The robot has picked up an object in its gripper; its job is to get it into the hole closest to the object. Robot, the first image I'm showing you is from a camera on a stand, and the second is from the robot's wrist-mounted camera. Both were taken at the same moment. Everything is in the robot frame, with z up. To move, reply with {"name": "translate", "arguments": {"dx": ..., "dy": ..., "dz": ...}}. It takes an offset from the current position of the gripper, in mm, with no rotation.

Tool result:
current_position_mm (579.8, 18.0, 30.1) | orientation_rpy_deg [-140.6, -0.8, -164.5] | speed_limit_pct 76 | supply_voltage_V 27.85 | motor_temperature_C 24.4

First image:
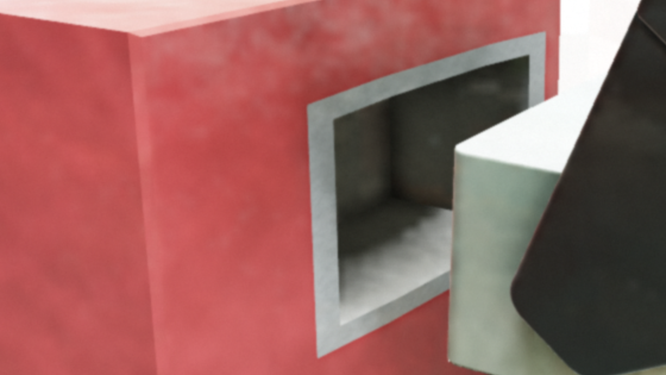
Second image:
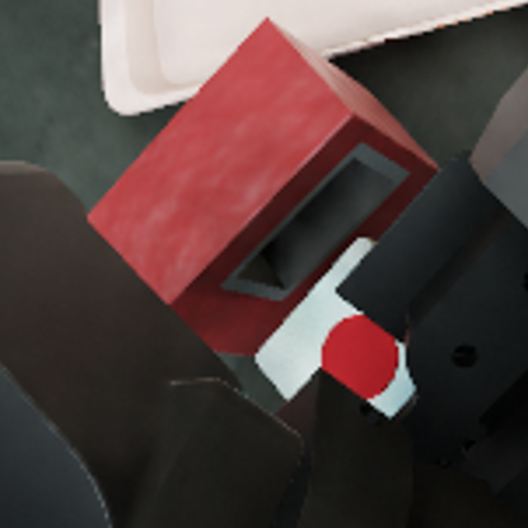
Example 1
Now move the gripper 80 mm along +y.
{"name": "translate", "arguments": {"dx": 0.0, "dy": 80.0, "dz": 0.0}}

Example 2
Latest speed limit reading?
76%
